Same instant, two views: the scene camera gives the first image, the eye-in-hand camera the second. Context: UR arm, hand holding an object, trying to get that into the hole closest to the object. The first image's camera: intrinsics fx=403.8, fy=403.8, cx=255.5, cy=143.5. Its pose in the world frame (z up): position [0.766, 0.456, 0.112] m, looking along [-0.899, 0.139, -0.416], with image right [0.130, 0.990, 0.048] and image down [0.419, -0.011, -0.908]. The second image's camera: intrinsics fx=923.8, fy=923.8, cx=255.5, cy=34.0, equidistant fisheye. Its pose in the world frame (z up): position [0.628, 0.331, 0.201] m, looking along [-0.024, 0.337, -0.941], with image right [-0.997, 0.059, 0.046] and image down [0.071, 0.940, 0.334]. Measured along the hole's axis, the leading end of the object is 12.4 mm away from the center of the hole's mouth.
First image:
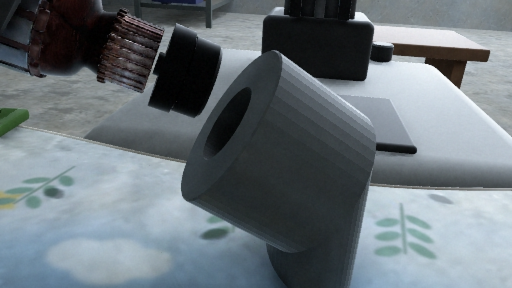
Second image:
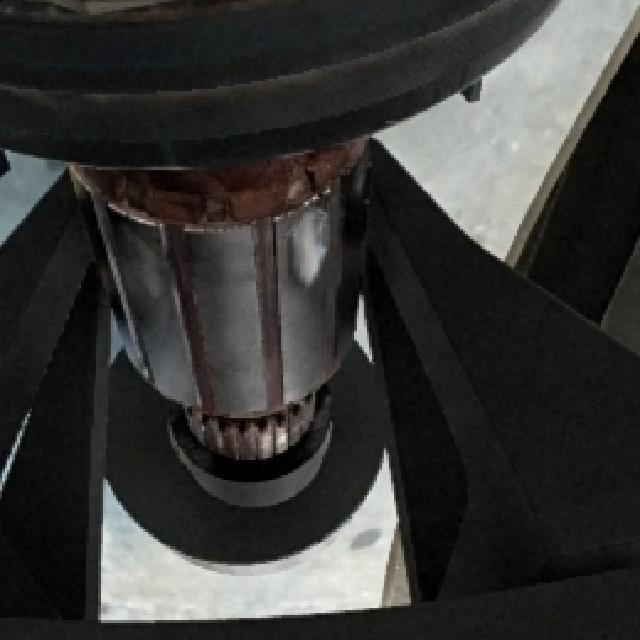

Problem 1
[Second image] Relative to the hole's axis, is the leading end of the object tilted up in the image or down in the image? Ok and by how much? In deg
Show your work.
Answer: Leading end at (254, 446)
50 mm back along its center line: (238, 312)
If it were straight, that would be at (246, 379)
The difference has a component of 69.6 px up in the image
At about 6.49 px/mm, that's 69.6 / 6.49 = 10.7 mm
Its rear end leans asin(10.7 / 50) = 12° that way, so its leading end points down in the image
Answer: down, 12 degrees
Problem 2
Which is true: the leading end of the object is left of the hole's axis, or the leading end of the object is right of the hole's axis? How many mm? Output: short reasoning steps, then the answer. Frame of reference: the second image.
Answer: Leading end at (254, 446), hole at (240, 421)
Gap along the axis ≈ 12.4 mm
Pushed straight in, it lands at (256, 457)
Its miss has a component of 16.0 px right
Scale that way ≈ 4.88 px/mm
Offset = 16.0 / 4.88 = 3.3 mm
Answer: right, 3.3 mm
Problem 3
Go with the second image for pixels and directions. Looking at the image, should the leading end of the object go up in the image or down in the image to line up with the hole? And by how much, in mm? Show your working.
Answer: Leading end at (254, 446), hole at (240, 421)
Gap along the axis ≈ 12.4 mm
Pushed straight in, it lands at (256, 457)
Its miss has a component of 36.1 px down in the image
Scale that way ≈ 4.63 px/mm
Offset = 36.1 / 4.63 = 7.8 mm
Answer: up, 7.8 mm
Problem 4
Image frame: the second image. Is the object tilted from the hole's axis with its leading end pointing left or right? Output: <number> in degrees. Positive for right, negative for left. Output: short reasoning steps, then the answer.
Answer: Leading end at (254, 446)
50 mm back along its center line: (238, 312)
If it were straight, that would be at (246, 379)
The difference has a component of 8.2 px left
At about 6.93 px/mm, that's 8.2 / 6.93 = 1.2 mm
Its rear end leans asin(1.2 / 50) = 1° that way, so its leading end points right
Answer: +1
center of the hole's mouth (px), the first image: (226, 122)
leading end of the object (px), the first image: (209, 83)
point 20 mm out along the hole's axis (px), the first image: (177, 92)
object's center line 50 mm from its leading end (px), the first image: (57, 25)
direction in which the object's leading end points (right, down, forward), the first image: [0.90, 0.32, 0.29]
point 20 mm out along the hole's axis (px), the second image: (236, 398)
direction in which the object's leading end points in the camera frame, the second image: [0.05, 0.75, 0.65]
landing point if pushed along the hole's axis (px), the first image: (238, 102)
